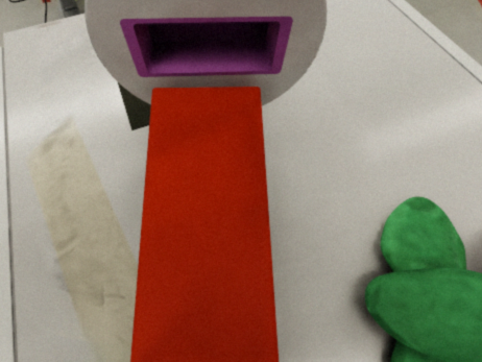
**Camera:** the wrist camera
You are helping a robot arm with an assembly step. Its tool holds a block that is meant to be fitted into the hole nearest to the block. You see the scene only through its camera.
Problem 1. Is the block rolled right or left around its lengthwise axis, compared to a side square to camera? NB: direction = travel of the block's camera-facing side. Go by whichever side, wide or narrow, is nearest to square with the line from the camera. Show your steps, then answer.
Across its leading end, its midline runs from (156, 97) to (258, 96)
Square to the camera, that would run from (155, 95) to (258, 97)
So it's rolled about 3° left
So: Left
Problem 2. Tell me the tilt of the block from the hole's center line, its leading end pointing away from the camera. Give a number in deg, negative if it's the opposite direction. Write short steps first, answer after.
If it were straight, the block would be seen about 49° from end-on
It's seen about 58° from end-on
Its tail end leans 58 - 49 = 9° away from the camera, so its leading end points toward the camera
So: -9
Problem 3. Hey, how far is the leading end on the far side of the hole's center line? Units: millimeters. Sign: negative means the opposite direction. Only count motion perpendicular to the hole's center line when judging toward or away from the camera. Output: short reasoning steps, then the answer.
Leading end at (207, 96), hole at (208, 49)
Gap along the axis ≈ 2.0 mm
Pushed straight in, it lands at (207, 91)
Its miss has a component of 41.5 px away from the camera
Scale that way ≈ 2.82 px/mm
Offset = 41.5 / 2.82 = 14.7 mm
So: 14.7
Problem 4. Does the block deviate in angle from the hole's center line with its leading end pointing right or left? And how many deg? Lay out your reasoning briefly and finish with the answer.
Leading end at (207, 96)
50 mm back along its center line: (206, 288)
If it were straight, that would be at (209, 288)
The difference has a component of 3.7 px left
At about 4.67 px/mm, that's 3.7 / 4.67 = 0.8 mm
Its tail end leans asin(0.8 / 50) = 1° that way, so its leading end points right
So: Right, 1 degree
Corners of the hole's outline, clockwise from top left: (132, 23), (281, 20), (271, 70), (147, 73)
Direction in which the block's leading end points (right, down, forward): [-0.01, -0.94, 0.33]
